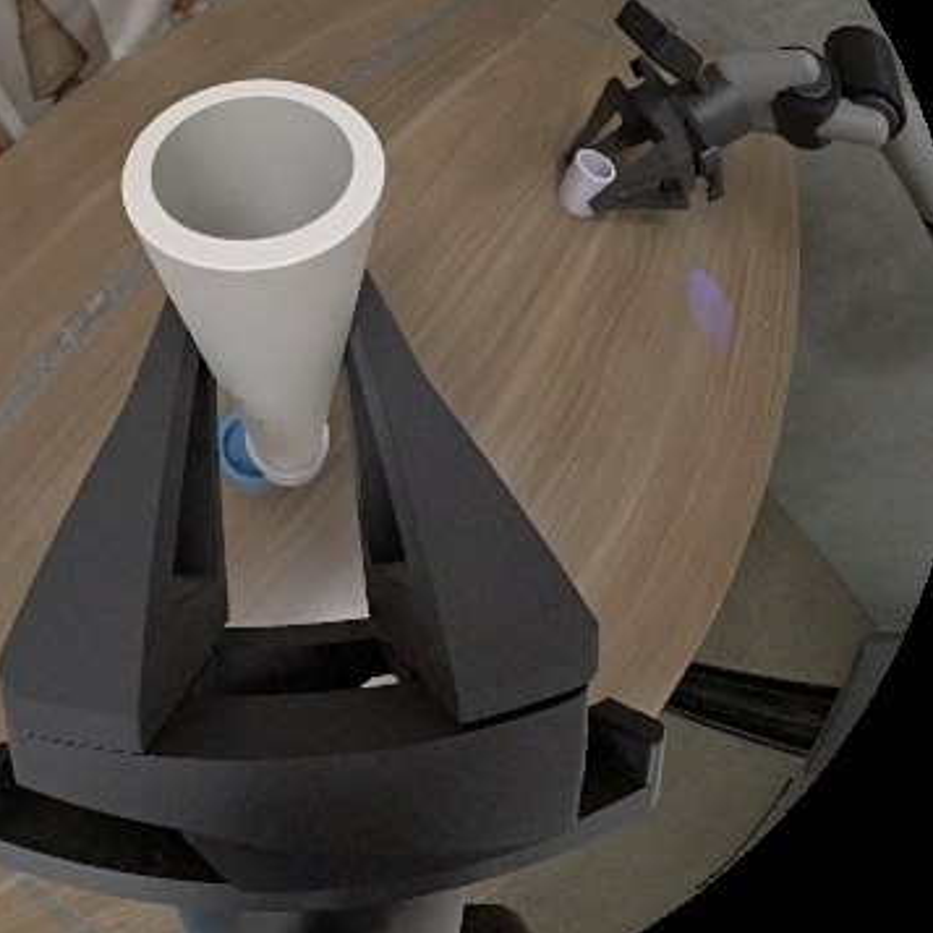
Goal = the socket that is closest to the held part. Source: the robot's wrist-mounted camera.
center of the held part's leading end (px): (289, 452)
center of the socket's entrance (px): (256, 443)
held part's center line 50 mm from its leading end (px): (286, 432)
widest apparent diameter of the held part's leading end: 69 px
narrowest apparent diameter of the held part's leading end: 67 px
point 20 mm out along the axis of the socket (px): (248, 434)
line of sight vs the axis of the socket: 15 degrees
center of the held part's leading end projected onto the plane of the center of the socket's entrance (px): (290, 453)
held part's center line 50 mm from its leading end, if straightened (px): (276, 427)
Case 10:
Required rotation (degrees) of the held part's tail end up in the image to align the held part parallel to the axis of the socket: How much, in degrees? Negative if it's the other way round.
2
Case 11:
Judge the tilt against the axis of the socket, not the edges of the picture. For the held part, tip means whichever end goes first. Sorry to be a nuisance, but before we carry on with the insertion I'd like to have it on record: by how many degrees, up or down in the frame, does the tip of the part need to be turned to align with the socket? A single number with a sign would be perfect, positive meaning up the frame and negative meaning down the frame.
-2°
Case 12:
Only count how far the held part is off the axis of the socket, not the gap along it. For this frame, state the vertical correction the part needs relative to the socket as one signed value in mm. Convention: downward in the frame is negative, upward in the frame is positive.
+5.3 mm
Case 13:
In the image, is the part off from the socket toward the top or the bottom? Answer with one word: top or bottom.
bottom
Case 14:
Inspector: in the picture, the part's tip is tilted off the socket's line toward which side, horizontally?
Left
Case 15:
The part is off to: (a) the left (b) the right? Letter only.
b
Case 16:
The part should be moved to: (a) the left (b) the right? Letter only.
a
